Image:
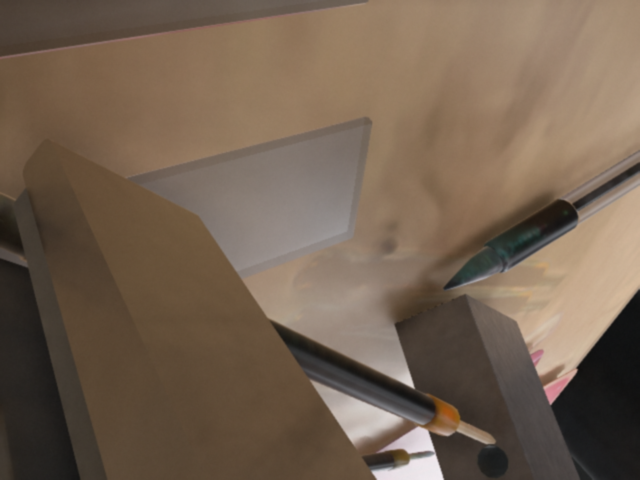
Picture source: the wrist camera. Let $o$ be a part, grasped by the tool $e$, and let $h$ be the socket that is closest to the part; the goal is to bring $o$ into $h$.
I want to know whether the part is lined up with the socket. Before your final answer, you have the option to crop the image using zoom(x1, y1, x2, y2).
zoom(430, 350, 560, 480)
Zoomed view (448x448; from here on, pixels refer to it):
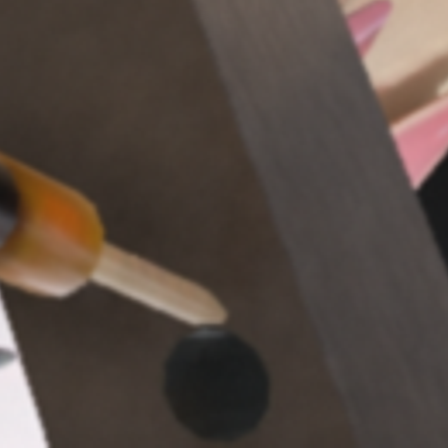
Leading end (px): x=219, y=315
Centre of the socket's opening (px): x=216, y=385
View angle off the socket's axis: 16.4 degrees
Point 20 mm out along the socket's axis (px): x=114, y=400
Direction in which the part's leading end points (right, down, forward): [0.62, 0.41, 0.67]
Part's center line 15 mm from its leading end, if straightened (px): x=145, y=319
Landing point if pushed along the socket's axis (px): x=228, y=315

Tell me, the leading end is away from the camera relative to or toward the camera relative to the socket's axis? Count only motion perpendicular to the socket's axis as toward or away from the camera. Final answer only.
Toward

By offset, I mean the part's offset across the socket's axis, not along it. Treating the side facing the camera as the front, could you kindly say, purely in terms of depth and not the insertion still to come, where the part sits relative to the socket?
In front of it

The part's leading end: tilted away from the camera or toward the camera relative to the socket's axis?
Toward

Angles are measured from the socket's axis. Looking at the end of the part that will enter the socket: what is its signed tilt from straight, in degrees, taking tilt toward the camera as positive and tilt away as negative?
7.4°

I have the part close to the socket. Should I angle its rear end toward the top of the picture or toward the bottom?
Bottom
